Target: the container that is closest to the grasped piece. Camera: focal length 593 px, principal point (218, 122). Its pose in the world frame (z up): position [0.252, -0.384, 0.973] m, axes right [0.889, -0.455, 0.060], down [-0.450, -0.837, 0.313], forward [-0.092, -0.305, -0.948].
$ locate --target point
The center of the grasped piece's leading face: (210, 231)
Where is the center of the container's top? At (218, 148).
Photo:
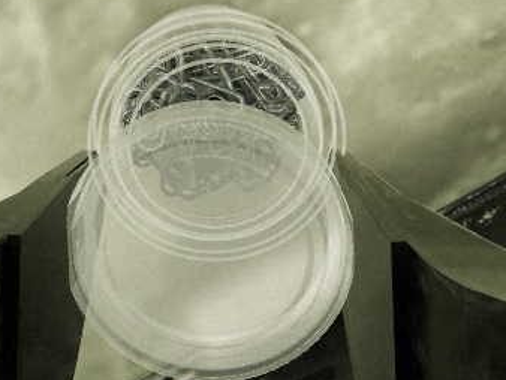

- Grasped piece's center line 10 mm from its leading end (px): (207, 251)
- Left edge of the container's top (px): (111, 162)
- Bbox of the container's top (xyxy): [111, 43, 323, 242]
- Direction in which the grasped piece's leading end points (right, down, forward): [0.04, -0.24, 0.97]
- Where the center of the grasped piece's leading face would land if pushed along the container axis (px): (208, 208)
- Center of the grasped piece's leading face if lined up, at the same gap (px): (221, 167)
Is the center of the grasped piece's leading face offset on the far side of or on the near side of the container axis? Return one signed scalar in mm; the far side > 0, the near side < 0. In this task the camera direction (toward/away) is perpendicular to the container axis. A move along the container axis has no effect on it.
14.7
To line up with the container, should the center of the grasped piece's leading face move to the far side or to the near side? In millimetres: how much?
Near side, 14.7 mm
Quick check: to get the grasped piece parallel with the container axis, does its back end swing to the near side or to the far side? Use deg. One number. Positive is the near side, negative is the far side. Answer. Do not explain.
-5
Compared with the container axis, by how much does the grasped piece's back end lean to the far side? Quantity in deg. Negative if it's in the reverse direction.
-5
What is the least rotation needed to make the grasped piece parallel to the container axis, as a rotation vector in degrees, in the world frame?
[7, 3, 0]
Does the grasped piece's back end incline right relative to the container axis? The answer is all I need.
No
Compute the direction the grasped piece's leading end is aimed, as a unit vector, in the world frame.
[0.06, -0.12, -0.99]
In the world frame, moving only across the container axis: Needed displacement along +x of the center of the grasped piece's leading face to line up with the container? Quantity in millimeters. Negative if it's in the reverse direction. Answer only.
9.0
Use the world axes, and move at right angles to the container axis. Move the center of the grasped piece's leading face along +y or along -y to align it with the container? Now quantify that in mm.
+y, 12.3 mm
